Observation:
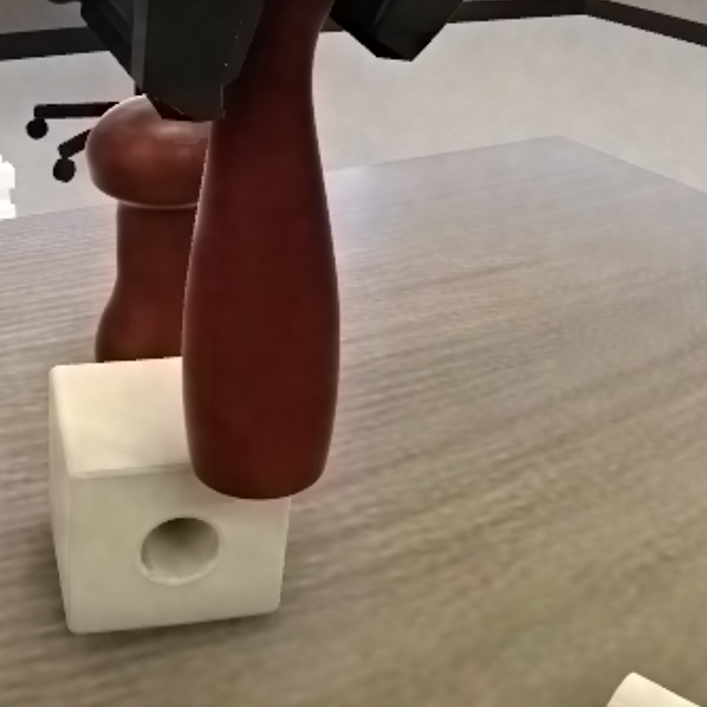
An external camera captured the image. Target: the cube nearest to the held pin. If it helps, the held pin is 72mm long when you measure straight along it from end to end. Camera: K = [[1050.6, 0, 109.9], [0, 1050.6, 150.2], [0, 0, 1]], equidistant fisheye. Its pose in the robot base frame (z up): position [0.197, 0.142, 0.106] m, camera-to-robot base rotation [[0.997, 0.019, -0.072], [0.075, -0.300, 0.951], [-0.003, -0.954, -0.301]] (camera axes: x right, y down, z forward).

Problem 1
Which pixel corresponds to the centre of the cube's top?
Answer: [164, 404]
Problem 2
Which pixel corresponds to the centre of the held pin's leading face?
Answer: [257, 465]
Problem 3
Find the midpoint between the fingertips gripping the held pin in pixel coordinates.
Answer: [231, 22]
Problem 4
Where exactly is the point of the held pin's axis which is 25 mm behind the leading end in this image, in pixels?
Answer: [262, 281]
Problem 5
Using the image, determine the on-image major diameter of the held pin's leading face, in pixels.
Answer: 137 px
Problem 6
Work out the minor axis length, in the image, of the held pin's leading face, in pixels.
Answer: 73 px
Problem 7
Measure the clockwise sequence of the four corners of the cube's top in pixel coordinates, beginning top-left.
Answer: [47, 363], [242, 348], [298, 449], [68, 472]
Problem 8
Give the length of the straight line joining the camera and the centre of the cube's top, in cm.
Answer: 14.7 cm
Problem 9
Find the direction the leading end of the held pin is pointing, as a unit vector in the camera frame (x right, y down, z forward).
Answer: [0.04, 0.96, 0.27]
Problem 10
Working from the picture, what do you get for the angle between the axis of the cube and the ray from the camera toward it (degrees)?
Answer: 59 deg
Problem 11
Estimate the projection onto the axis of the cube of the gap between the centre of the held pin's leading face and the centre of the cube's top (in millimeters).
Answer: 1.2 mm
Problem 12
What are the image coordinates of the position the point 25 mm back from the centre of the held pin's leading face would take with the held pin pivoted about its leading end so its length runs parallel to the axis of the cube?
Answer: [270, 284]
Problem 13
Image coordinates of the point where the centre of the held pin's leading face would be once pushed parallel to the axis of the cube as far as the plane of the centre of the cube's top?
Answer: [257, 473]
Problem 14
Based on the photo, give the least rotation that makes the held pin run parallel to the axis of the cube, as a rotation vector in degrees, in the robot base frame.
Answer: [2, 2, 0]
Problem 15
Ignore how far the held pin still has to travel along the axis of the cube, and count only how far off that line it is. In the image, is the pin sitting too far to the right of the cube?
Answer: Yes
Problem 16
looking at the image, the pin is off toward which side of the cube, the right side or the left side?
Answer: the right side
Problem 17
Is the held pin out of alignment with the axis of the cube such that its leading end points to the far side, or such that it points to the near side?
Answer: near side
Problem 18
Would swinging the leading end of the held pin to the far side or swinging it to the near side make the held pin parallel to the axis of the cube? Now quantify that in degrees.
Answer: far side, 2 deg
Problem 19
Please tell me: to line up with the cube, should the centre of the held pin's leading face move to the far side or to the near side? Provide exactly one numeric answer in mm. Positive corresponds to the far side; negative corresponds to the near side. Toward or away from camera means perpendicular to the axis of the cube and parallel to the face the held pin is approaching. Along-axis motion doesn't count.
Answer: 15.8
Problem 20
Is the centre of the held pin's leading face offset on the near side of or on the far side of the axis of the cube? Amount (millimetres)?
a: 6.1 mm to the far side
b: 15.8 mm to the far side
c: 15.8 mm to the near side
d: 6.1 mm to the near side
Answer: c
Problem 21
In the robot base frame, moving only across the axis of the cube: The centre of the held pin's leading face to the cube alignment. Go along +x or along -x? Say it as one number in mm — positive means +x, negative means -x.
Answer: -12.0
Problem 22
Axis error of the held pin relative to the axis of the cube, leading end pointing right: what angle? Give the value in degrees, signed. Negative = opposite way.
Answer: 2
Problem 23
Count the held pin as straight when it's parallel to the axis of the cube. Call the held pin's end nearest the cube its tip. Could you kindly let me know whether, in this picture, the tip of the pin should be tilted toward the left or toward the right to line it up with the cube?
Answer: The tip should be tilted toward the left.
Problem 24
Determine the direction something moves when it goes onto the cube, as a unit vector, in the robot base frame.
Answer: [0.00, 0.00, -1.00]
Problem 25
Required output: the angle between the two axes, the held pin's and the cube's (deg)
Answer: 3 deg
